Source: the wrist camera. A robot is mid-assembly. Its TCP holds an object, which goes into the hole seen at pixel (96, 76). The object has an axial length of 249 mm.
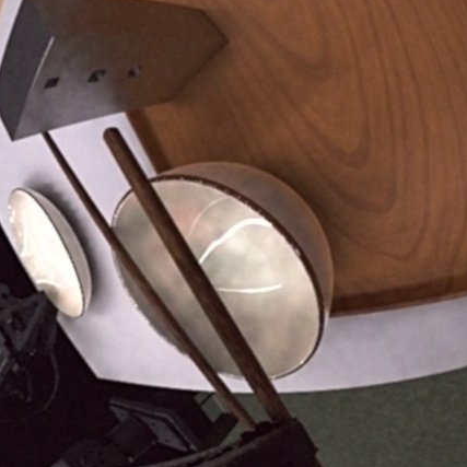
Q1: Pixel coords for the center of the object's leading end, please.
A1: (109, 131)

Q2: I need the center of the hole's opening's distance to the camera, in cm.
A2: 13.3 cm

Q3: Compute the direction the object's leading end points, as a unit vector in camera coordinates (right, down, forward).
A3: [-0.50, -0.82, 0.29]

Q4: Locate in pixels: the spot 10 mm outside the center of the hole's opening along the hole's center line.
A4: (108, 94)

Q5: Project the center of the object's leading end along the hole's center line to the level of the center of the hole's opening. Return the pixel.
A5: (84, 90)

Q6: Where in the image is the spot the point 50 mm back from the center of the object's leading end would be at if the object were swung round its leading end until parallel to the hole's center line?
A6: (178, 241)

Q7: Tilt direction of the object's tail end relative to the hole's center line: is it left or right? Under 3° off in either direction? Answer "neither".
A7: neither

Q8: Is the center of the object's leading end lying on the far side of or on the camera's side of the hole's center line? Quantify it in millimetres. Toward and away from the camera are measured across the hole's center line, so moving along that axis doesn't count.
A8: far side, 4.6 mm

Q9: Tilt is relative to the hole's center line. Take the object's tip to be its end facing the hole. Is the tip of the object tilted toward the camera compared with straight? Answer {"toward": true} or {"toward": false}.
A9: {"toward": false}

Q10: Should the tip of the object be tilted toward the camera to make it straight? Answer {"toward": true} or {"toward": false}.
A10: {"toward": true}

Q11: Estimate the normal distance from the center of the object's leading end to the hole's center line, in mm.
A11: 8.8 mm
